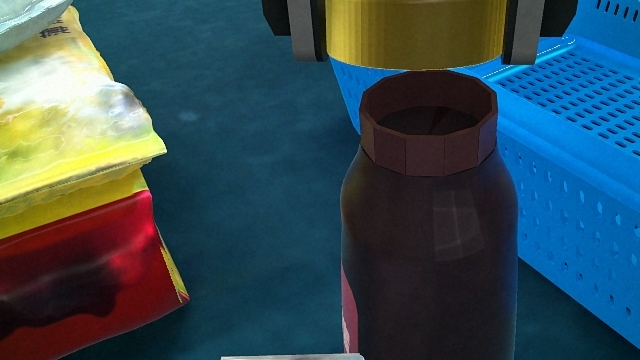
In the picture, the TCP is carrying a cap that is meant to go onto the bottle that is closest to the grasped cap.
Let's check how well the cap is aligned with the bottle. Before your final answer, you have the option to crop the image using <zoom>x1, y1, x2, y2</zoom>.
<zoom>250, 0, 580, 330</zoom>
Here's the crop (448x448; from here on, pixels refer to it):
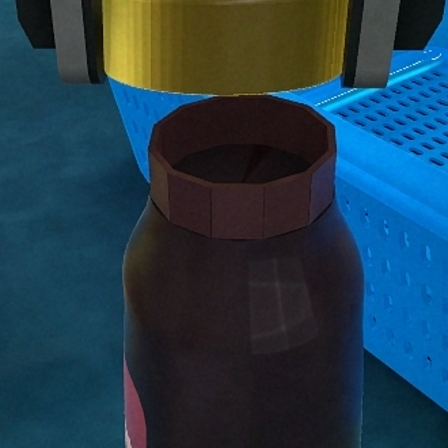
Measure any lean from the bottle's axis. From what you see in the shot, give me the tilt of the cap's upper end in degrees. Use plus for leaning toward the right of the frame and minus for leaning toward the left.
2°
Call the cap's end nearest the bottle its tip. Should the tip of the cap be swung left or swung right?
It should be swung right.
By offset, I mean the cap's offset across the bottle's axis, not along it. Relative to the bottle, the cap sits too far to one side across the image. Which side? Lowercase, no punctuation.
left
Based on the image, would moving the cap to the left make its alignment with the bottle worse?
Yes
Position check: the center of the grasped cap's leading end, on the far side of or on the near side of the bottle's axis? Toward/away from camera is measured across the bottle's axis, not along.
Near side
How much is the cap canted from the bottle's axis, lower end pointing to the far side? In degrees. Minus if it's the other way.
-14
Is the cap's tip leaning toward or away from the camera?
It's leaning toward the camera.
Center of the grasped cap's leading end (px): (221, 67)
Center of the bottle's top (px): (241, 137)
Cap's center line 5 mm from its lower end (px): (222, 38)
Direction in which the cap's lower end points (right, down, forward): [0.03, 0.92, 0.40]
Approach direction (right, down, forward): [0.10, 0.79, 0.60]
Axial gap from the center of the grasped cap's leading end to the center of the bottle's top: 14.8 mm
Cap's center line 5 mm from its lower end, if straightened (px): (221, 40)
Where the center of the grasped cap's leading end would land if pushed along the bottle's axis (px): (221, 142)
